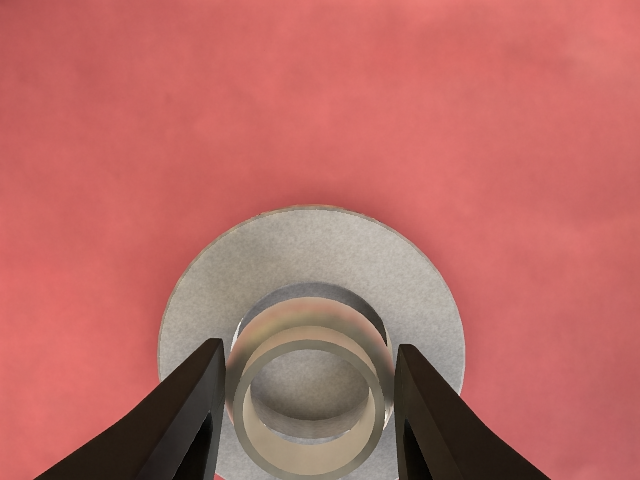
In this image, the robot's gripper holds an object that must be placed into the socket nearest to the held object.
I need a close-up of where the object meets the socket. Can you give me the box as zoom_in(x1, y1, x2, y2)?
zoom_in(180, 160, 500, 480)
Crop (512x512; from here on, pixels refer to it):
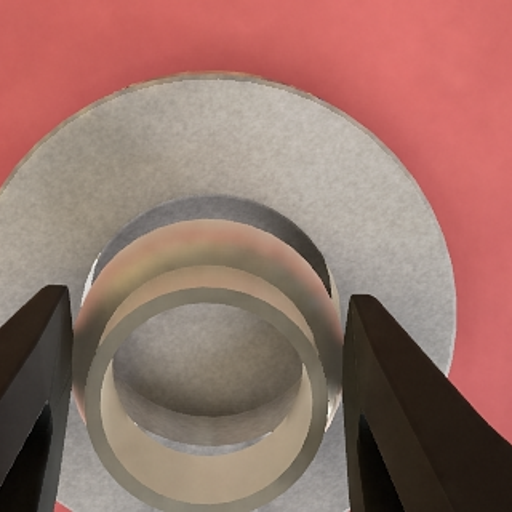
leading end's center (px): (208, 347)
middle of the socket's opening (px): (210, 322)
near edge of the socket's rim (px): (214, 193)
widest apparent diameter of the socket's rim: 261 px
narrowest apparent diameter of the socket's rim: 251 px
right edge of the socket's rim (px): (340, 325)
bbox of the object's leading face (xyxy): [77, 220, 338, 470]
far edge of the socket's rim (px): (207, 446)
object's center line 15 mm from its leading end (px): (206, 394)
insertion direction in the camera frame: [-0.01, -0.11, 0.99]
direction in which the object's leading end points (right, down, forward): [-0.01, -0.13, 0.99]
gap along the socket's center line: 17.1 mm
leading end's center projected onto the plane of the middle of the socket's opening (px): (209, 309)

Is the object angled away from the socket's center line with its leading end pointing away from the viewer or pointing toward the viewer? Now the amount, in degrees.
toward, 1°

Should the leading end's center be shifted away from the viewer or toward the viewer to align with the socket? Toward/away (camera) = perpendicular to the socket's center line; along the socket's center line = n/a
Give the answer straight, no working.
away
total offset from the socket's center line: 2.2 mm
